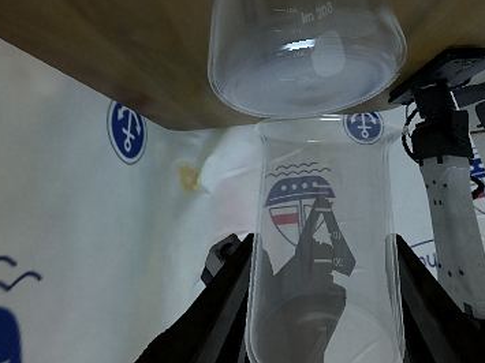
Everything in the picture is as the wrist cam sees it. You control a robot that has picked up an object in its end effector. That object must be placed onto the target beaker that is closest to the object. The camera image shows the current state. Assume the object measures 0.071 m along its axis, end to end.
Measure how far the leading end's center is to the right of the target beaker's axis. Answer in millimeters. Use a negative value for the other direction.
4.4
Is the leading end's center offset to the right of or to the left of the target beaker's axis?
Right
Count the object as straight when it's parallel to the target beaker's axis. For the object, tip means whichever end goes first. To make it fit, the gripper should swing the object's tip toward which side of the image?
Left
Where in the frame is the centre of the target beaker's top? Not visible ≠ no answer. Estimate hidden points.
(312, 94)
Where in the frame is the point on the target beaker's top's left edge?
(230, 109)
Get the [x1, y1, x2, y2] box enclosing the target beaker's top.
[223, 45, 399, 119]
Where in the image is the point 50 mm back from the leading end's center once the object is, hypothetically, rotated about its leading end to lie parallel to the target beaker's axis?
(354, 268)
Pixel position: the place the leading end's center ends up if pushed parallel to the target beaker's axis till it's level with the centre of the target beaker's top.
(322, 92)
